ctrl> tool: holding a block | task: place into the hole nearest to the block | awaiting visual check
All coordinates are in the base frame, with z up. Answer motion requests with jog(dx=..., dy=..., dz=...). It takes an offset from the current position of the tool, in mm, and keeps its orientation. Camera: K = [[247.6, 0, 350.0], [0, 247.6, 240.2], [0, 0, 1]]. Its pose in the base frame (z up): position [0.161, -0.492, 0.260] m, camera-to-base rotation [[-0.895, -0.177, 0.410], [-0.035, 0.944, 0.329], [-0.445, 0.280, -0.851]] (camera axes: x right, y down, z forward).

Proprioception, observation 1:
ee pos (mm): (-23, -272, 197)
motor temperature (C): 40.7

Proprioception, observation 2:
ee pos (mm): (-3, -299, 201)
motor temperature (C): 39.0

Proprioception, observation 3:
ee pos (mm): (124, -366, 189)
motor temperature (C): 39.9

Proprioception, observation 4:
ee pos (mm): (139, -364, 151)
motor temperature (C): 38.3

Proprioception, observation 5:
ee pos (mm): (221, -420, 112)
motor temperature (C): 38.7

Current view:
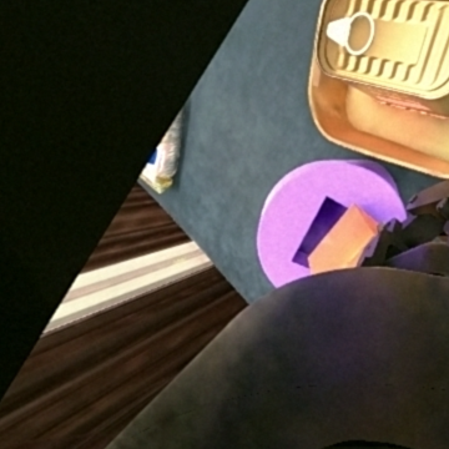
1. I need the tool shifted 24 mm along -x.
jog(dx=-24, dy=0, dz=0)

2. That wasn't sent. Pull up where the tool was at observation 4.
(139, -364, 151)

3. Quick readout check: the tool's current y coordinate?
-420
